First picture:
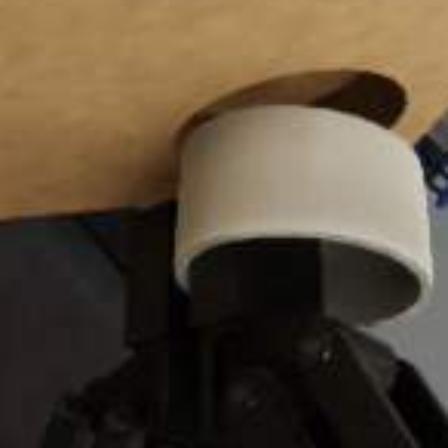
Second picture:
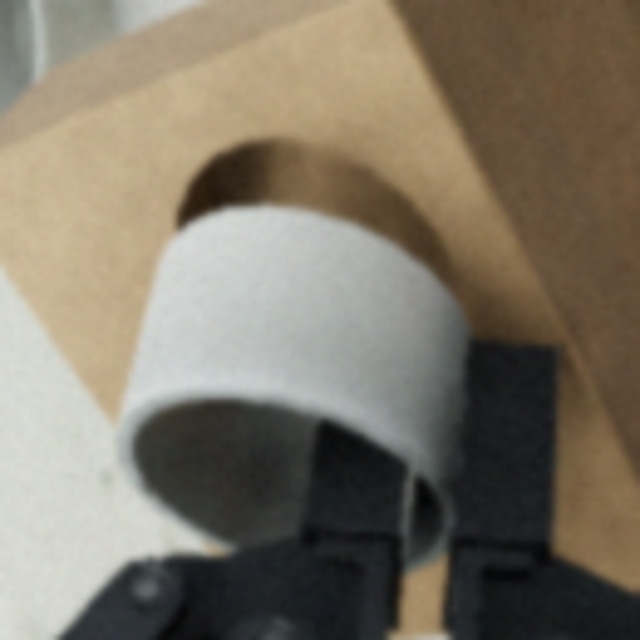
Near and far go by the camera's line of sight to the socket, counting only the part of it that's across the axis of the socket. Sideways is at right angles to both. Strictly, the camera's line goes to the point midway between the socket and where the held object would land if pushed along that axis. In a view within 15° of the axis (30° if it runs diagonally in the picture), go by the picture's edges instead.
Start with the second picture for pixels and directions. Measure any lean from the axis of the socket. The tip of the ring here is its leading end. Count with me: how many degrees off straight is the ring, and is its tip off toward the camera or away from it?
13.9 degrees, toward the camera.
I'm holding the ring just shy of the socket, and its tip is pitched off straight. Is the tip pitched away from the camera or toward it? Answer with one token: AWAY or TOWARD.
TOWARD
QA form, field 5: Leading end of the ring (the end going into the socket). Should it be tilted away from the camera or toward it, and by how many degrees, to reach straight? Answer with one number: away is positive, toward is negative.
13.9°
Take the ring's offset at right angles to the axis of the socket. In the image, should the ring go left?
Yes
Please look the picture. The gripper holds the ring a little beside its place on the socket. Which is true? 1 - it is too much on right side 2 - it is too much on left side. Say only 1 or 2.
1
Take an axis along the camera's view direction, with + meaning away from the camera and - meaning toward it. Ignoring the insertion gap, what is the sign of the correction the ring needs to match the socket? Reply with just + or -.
+
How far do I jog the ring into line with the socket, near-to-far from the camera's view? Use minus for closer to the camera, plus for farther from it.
+1.7 mm
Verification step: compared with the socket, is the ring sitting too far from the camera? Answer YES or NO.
NO
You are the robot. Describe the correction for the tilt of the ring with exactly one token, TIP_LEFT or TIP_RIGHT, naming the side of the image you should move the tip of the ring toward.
TIP_RIGHT
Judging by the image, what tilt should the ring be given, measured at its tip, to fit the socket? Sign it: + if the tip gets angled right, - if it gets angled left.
12.9°
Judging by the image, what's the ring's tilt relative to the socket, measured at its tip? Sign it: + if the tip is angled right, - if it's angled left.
-12.9°
